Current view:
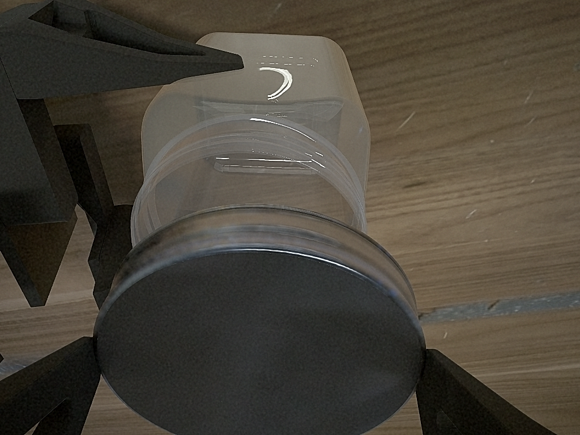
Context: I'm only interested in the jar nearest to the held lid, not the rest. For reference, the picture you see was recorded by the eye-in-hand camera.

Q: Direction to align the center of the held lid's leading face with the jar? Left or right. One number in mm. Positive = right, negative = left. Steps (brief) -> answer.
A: Leading end at (263, 327), jar at (249, 253)
Gap along the axis ≈ 27.5 mm
Pushed straight on, it lands at (268, 262)
Its miss has a component of 20.3 px right
Scale that way ≈ 2.96 px/mm
Offset = 20.3 / 2.96 = 6.9 mm
Final answer: -6.9

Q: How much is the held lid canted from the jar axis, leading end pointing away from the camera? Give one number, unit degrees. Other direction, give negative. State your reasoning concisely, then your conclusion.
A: If it were straight, the held lid would be seen about 52° from end-on
It's seen about 50° from end-on
Its back end leans 52 - 50 = 2° toward the camera, so its leading end points away from the camera
Final answer: 2

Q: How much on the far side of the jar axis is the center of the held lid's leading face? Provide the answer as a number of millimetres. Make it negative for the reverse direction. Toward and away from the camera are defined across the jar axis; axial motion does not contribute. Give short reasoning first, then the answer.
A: Leading end at (263, 327), jar at (249, 253)
Gap along the axis ≈ 27.5 mm
Pushed straight on, it lands at (268, 262)
Its miss has a component of 6.5 px away from the camera
Scale that way ≈ 2.19 px/mm
Offset = 6.5 / 2.19 = 3.0 mm
Final answer: 3.0

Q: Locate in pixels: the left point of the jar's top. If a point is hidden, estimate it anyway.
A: (130, 242)

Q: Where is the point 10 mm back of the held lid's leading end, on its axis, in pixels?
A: (261, 357)

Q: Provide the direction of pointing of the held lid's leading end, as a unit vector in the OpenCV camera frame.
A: [0.02, -0.57, 0.82]

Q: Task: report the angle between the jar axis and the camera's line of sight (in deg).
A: 42

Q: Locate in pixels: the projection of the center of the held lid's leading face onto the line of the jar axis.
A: (240, 318)

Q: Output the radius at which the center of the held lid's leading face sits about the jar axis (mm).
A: 7.5

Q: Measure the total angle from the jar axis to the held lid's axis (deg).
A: 2
